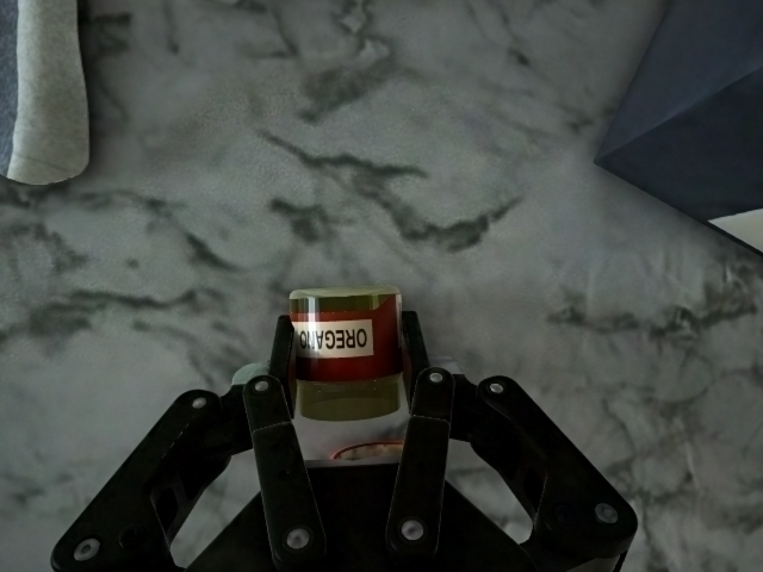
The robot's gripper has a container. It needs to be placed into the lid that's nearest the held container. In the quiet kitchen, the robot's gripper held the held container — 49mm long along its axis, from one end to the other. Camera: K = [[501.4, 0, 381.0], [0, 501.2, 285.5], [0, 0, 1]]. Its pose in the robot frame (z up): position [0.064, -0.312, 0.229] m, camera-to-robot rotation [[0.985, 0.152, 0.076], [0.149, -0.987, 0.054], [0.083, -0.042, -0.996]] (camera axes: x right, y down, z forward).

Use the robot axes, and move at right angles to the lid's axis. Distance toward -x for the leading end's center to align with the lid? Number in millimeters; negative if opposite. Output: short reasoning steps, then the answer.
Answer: Move to the right ≈ 12.6 mm, along [0.98, 0.19, 0.04]
Move away from the viewer ≈ 3.7 mm, along [0.04, 0.01, -1.00]
x: 12.6 × 0.98 + 3.7 × 0.04 = 12.5 mm
Answer: -12.5
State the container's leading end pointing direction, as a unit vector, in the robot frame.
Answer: [0.20, -0.98, -0.03]
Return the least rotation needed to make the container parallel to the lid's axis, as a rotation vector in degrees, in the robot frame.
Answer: [-2, 0, -1]
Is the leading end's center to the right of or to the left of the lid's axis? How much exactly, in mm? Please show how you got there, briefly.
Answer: Leading end at (350, 408), lid at (383, 455)
Gap along the axis ≈ 20.4 mm
Pushed straight in, it lands at (352, 459)
Its miss has a component of 31.2 px to the left
Scale that way ≈ 2.48 px/mm
Offset = 31.2 / 2.48 = 12.6 mm
Answer: Left, 12.6 mm
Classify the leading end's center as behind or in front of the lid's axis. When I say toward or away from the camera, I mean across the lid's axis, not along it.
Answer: In front
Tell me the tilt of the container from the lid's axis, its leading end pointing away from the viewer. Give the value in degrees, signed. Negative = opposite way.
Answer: 2
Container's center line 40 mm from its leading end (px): (345, 308)
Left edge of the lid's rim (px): (333, 458)
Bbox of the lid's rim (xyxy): [333, 441, 433, 472]
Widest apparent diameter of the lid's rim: 100 px
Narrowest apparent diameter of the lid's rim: 30 px
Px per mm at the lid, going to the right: 2.5
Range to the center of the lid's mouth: 21.6 cm
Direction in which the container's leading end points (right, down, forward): [0.05, 1.00, -0.01]
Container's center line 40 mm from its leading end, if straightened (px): (346, 308)
